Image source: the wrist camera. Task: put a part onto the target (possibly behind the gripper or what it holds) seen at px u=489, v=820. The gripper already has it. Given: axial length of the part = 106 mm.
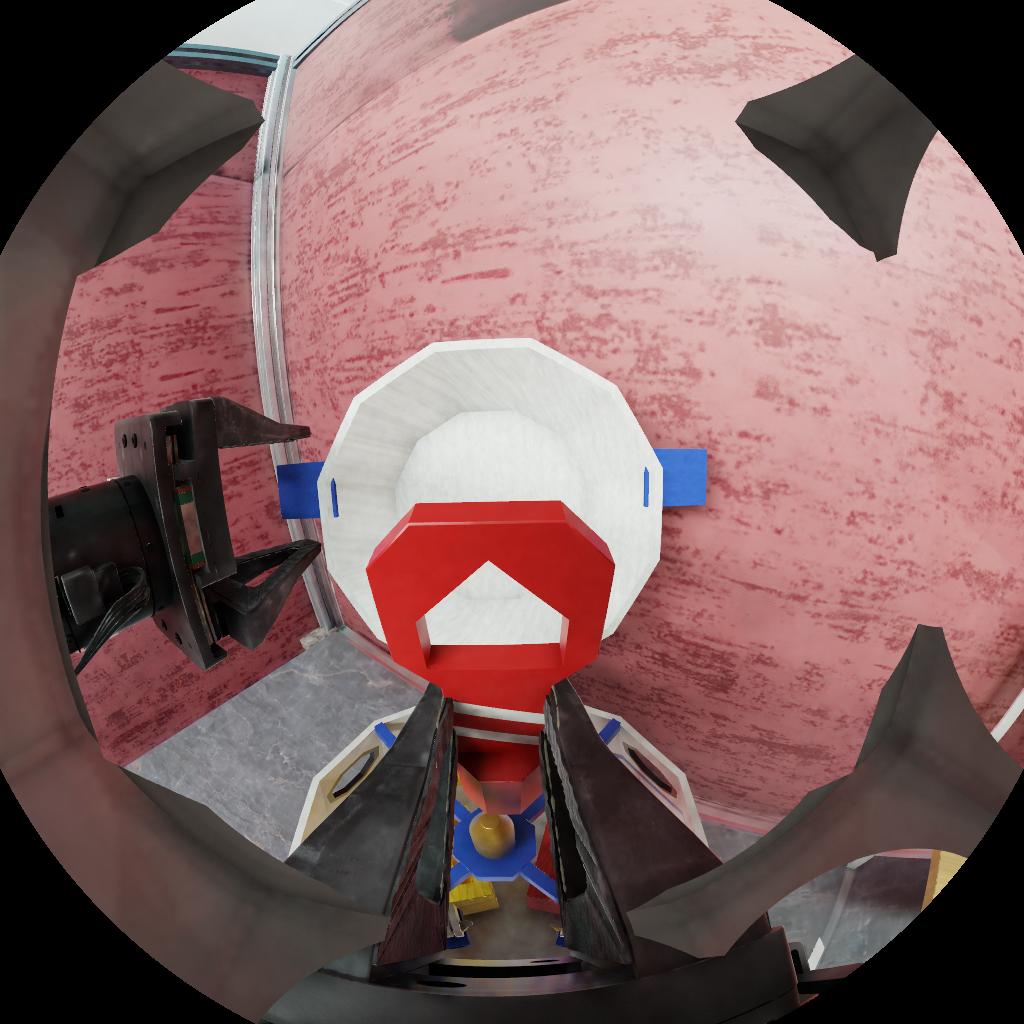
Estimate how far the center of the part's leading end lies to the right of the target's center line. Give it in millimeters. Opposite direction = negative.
7

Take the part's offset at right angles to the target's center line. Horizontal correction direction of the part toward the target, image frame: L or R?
L

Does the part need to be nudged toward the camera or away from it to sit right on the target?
Toward it

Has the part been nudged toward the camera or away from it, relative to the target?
Away from it

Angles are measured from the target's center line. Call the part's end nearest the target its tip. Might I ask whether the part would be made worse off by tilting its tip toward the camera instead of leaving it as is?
No

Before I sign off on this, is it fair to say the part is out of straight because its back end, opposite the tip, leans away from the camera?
No

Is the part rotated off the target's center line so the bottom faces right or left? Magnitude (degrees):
0°

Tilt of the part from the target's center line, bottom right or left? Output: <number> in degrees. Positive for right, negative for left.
0

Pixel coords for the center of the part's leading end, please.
[503, 781]

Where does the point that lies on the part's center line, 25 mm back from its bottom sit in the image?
[501, 751]

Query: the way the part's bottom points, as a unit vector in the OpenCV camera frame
[0.01, 0.87, 0.49]

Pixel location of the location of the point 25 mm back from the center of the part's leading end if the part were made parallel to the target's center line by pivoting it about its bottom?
[499, 745]

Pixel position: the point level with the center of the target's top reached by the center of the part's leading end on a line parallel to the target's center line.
[505, 799]

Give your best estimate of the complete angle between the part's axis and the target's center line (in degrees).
5
